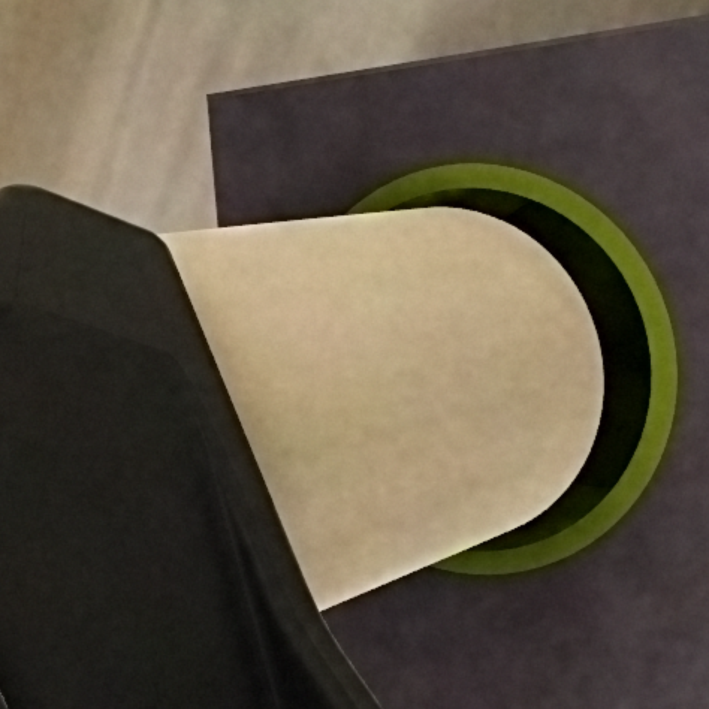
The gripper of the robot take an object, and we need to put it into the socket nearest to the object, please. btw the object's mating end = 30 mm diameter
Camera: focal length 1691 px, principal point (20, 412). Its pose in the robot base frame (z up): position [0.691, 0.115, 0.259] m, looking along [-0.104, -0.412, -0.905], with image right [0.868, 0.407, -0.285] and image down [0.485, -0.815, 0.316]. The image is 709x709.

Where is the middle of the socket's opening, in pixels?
(466, 371)

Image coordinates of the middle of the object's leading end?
(446, 373)

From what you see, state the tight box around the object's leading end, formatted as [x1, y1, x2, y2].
[305, 206, 607, 536]

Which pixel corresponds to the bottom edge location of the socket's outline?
(515, 548)

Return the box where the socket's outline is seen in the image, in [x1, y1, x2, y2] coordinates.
[304, 189, 650, 551]

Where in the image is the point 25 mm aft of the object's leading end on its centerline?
(297, 412)

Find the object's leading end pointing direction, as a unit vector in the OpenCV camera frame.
[0.66, -0.14, 0.74]

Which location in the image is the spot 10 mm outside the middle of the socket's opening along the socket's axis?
(423, 382)

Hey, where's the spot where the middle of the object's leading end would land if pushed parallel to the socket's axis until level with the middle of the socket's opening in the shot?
(463, 369)

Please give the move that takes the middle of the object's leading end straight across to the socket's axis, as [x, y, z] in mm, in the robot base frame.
[0.3, -0.1, 0.1]

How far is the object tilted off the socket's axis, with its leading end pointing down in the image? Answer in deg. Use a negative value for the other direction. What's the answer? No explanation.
+0.1

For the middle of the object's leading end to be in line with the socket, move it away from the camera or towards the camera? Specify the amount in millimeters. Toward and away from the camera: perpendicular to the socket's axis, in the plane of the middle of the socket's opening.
0 mm

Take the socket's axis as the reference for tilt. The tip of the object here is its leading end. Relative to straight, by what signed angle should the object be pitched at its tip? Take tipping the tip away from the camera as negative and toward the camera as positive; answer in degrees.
-6.0°

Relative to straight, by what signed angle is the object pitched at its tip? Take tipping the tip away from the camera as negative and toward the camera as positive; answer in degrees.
+6.0°

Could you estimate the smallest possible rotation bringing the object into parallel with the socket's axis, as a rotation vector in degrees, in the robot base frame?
[-4, 4, -2]

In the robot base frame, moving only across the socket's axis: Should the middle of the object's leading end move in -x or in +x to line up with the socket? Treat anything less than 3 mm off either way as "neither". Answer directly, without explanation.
neither

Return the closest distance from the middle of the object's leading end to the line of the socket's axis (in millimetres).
0 mm
